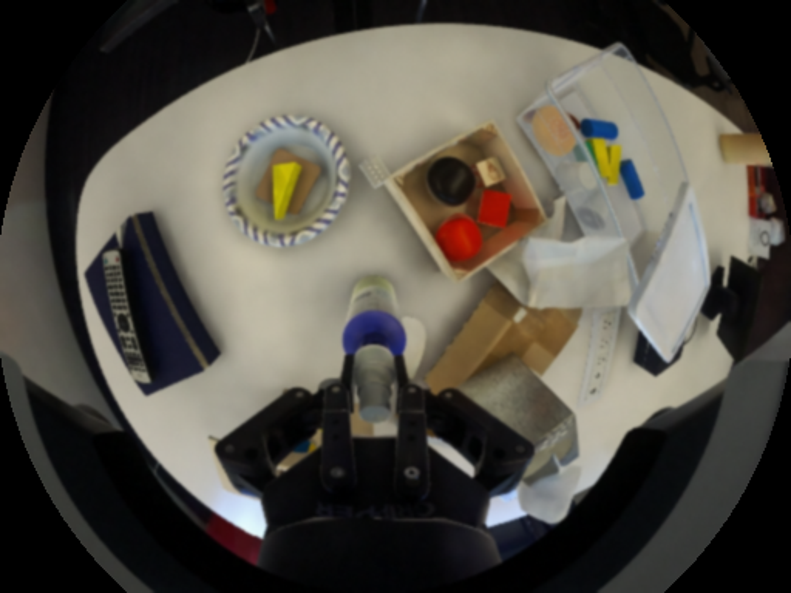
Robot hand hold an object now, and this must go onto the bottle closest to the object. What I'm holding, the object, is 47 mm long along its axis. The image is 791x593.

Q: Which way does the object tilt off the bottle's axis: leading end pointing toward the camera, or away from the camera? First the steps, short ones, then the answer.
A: Leading end at (373, 360)
30 mm back along its center line: (373, 392)
If it were straight, that would be at (374, 386)
The difference has a component of 6.3 px away from the camera
At about 1.35 px/mm, that's 6.3 / 1.35 = 4.7 mm
Its tail end leans asin(4.7 / 30) = 9° that way, so its leading end points toward the camera
Answer: Toward
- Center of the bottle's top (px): (374, 353)
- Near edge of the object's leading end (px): (373, 344)
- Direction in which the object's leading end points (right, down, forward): [-0.06, -0.44, 0.89]
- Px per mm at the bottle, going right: 1.4
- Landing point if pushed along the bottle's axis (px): (373, 351)
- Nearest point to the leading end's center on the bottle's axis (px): (374, 362)
